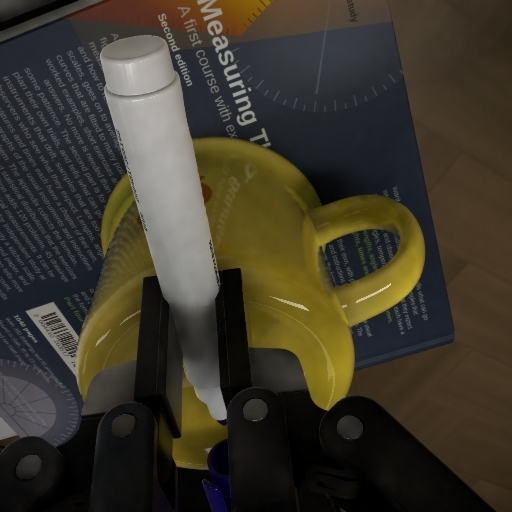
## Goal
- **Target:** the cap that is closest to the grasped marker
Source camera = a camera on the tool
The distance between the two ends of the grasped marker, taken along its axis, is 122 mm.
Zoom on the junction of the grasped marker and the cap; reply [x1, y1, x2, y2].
[150, 332, 330, 512]
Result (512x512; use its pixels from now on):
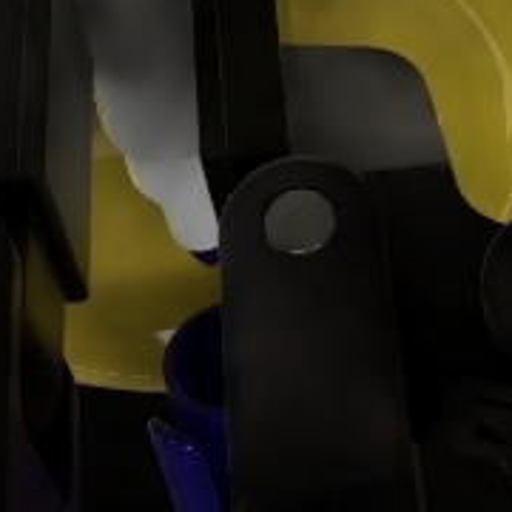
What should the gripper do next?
Tilt the grasped marker's rear end 7 deg further from the camera, pivoting on its leading end. Move the grasped marker 7.0 mm nearer to the camera. Then push it straight in.
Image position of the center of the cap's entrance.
[231, 355]
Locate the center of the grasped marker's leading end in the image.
[212, 261]
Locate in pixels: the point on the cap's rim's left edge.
[173, 372]
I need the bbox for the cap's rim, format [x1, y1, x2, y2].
[173, 307, 289, 406]
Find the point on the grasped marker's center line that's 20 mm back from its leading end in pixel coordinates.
[185, 152]
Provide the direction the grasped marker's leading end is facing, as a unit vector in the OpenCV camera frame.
[0.10, 0.76, 0.64]
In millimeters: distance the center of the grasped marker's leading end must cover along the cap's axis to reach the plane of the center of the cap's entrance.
7.6 mm
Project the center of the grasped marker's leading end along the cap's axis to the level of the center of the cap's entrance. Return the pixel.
[223, 306]
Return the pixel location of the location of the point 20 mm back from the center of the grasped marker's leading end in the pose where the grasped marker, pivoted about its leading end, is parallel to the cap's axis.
[181, 134]
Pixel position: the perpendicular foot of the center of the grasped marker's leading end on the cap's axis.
[220, 310]
